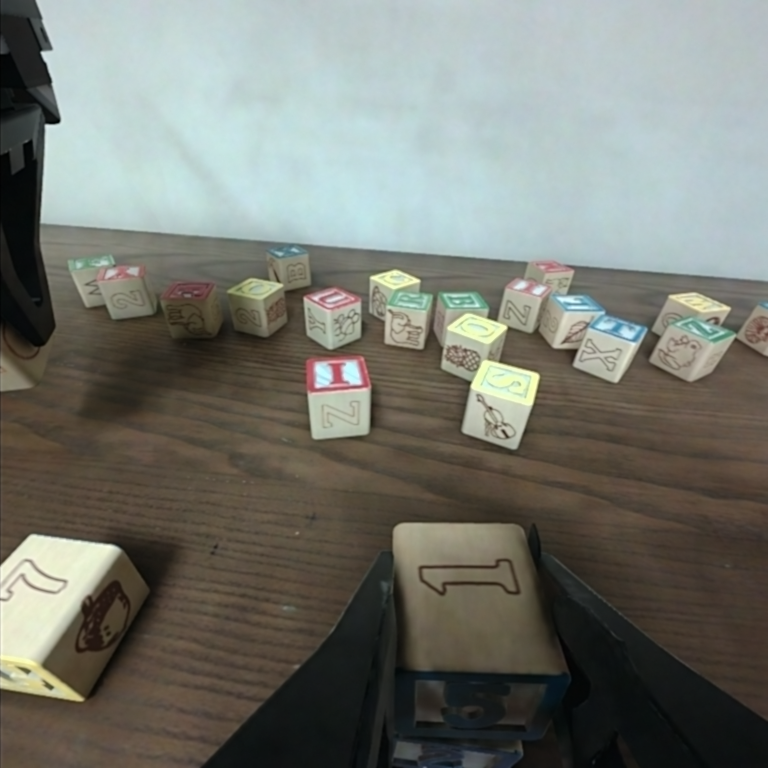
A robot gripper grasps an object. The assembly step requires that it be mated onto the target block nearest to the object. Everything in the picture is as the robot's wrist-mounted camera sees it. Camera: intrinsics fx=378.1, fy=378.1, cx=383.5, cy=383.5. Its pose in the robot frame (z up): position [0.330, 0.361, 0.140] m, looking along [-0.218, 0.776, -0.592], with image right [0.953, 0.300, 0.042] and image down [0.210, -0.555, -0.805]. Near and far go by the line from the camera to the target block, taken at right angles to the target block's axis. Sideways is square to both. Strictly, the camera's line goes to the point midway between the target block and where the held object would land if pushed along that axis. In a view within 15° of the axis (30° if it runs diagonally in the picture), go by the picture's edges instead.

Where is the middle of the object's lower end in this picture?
(458, 656)
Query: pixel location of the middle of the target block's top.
(452, 662)
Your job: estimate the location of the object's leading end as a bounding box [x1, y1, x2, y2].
[395, 593, 540, 742]
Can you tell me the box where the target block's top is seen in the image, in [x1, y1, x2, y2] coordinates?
[390, 591, 523, 755]
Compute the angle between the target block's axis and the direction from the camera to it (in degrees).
20°
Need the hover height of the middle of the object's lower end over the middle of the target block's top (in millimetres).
3.7 mm
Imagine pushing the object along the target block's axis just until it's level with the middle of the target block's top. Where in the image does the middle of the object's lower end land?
(455, 662)
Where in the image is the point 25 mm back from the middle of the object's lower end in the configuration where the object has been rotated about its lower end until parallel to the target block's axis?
(477, 609)
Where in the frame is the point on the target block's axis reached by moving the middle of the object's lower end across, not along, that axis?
(455, 656)
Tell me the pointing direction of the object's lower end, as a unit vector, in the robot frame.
[0.10, -0.06, -0.99]
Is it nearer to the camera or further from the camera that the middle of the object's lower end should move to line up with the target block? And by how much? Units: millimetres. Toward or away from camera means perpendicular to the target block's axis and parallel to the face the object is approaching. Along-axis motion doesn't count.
nearer, 0.4 mm
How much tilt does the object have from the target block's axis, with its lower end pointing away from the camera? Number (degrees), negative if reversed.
-2
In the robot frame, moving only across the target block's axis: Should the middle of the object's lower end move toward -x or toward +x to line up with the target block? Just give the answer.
-x
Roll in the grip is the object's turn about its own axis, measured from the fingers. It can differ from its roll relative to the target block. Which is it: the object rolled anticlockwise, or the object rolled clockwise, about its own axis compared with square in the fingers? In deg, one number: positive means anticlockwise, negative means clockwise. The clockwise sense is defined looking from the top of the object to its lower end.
+2
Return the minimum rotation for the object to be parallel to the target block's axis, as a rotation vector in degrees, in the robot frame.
[3, 6, 0]
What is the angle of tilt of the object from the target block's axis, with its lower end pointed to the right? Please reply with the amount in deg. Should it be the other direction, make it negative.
+6
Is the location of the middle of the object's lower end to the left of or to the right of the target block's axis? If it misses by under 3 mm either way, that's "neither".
neither
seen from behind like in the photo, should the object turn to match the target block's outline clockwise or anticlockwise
clockwise
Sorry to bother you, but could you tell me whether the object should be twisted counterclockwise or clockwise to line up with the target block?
Clockwise
